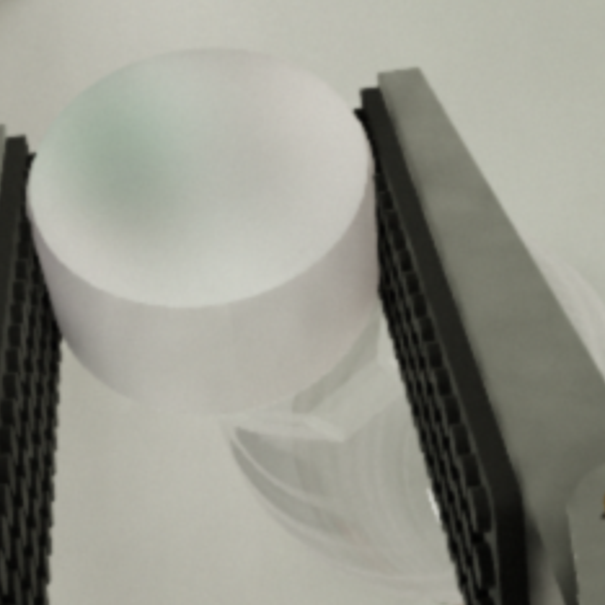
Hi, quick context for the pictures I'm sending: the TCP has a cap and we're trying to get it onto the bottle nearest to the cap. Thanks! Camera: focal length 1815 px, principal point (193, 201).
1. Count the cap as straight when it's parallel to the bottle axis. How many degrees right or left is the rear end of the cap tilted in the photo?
9° right.
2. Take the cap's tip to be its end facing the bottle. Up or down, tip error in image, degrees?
Down 26°
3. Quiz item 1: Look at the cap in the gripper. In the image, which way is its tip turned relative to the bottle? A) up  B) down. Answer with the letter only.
B
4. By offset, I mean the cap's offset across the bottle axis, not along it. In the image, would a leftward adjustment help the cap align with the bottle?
No
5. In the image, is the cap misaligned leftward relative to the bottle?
Yes
